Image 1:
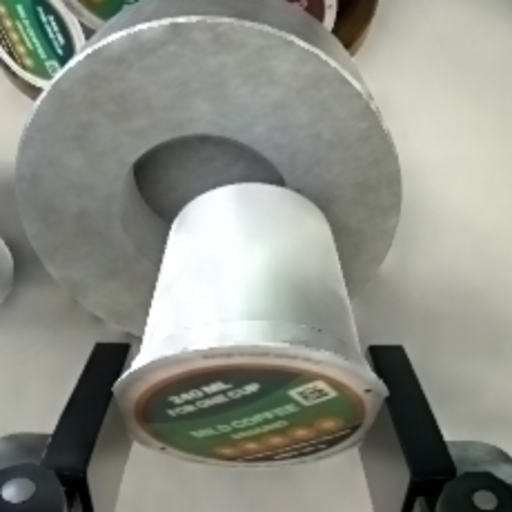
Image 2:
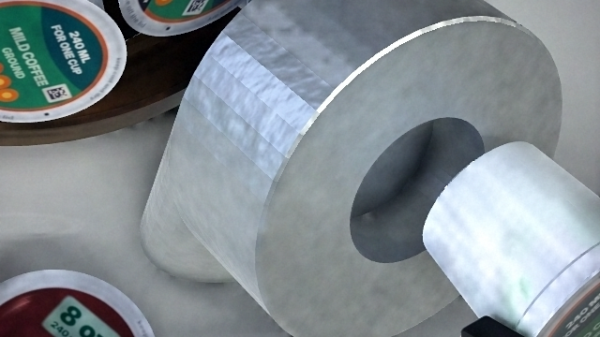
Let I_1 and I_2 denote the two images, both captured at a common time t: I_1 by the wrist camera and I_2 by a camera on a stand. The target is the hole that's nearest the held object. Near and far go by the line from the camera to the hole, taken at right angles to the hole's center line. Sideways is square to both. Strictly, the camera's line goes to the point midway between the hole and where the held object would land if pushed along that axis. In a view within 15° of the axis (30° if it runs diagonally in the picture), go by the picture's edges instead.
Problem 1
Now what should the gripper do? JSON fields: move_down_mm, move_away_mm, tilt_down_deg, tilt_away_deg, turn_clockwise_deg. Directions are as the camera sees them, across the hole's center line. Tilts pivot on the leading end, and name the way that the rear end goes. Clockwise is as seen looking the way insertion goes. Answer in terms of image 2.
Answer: {"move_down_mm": 8.5, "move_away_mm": -7.1, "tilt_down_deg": -6, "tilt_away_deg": -9, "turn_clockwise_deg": 0}
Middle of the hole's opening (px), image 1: (204,214)
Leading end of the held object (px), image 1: (250,238)
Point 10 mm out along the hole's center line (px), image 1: (201,238)
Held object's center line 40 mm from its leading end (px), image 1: (250,399)
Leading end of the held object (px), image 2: (476,194)
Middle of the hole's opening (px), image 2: (419,191)
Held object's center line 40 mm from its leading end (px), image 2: (588,307)
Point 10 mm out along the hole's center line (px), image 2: (444,213)
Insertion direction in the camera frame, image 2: [-0.56, -0.51, 0.66]
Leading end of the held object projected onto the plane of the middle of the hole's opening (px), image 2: (454,176)
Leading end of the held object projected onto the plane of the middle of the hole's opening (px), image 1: (251,217)
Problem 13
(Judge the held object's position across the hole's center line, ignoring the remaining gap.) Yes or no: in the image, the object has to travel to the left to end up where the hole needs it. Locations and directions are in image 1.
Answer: Yes
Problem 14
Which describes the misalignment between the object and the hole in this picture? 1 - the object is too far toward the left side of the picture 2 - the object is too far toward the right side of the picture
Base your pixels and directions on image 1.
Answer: 2
